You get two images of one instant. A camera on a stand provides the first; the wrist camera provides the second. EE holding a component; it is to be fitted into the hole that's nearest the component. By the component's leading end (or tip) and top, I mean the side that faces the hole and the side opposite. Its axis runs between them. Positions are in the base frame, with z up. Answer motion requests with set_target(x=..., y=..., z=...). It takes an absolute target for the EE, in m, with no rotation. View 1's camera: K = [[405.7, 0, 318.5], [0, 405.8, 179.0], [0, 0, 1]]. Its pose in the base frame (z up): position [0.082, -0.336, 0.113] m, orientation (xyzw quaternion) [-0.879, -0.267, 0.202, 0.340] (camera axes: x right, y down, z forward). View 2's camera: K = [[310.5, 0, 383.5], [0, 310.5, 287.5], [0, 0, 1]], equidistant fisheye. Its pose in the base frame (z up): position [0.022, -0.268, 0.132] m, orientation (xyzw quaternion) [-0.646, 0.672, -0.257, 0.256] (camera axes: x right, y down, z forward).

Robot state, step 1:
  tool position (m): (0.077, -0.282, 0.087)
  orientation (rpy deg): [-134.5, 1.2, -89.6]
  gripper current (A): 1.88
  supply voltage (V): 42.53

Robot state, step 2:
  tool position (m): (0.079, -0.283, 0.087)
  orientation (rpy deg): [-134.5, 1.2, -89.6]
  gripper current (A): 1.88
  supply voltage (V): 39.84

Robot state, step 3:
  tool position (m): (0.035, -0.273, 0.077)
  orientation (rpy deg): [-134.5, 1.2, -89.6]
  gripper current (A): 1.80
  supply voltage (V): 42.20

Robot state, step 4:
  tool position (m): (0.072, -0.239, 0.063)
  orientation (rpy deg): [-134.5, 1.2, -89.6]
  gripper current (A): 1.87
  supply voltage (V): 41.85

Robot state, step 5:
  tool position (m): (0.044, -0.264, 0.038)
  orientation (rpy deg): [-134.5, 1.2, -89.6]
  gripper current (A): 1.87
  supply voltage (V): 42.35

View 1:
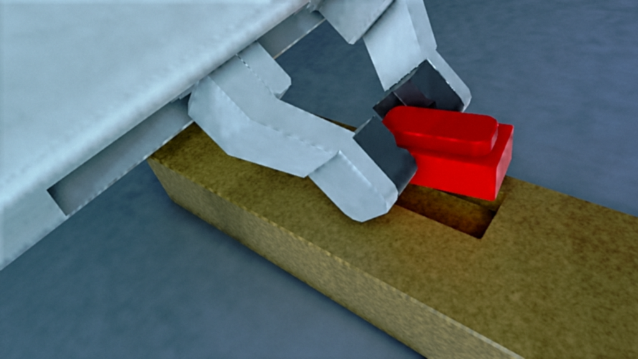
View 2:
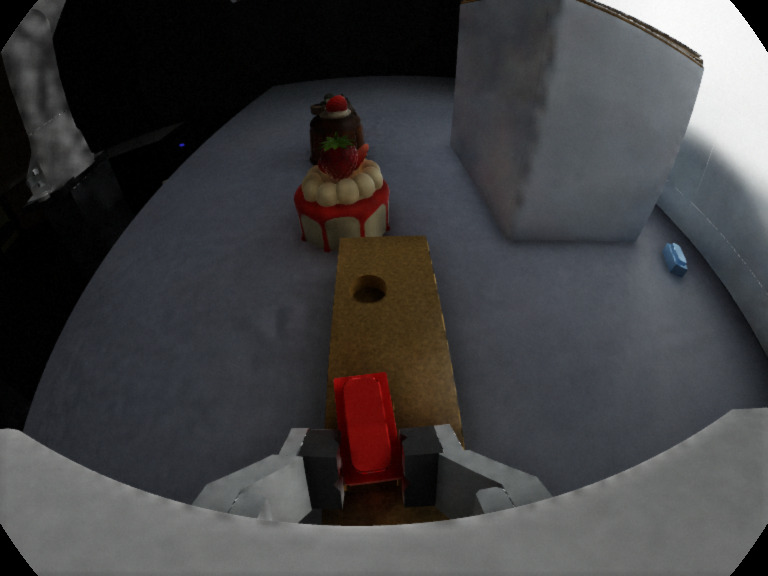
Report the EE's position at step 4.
(0.072, -0.239, 0.063)
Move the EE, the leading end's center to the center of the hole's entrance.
set_target(x=0.043, y=-0.264, z=0.027)
